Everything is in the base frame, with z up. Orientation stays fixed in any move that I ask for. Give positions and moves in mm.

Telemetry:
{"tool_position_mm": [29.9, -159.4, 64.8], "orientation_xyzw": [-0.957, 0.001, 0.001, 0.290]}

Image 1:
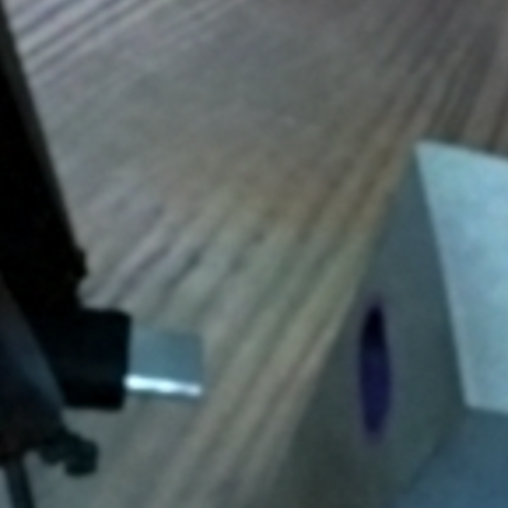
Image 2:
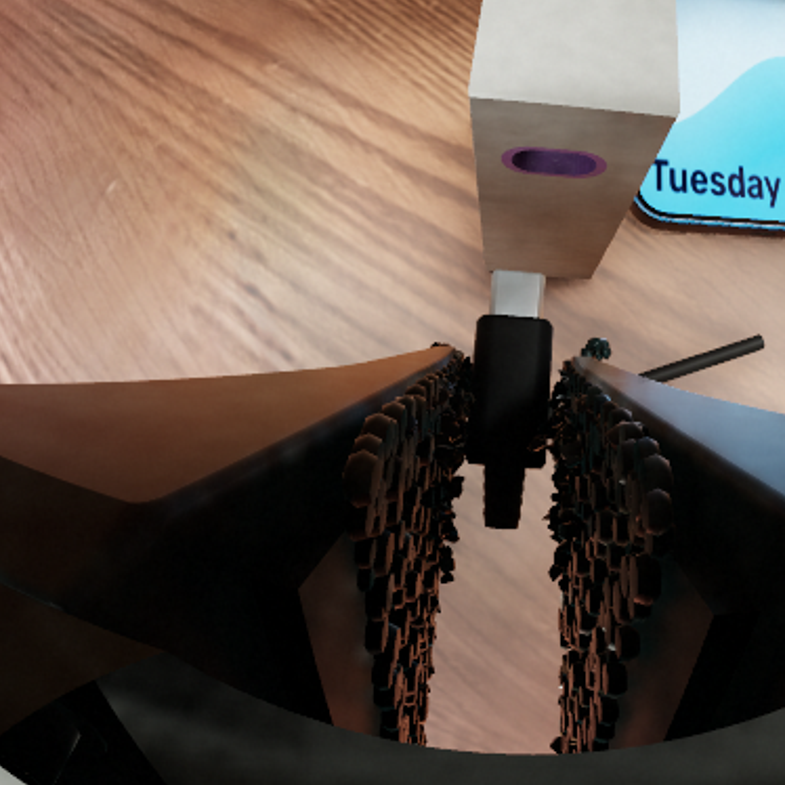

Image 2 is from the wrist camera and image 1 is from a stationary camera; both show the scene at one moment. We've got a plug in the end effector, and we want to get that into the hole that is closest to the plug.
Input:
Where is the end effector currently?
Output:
[29.9, -159.4, 64.8]

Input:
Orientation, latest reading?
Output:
[-0.957, 0.001, 0.001, 0.290]
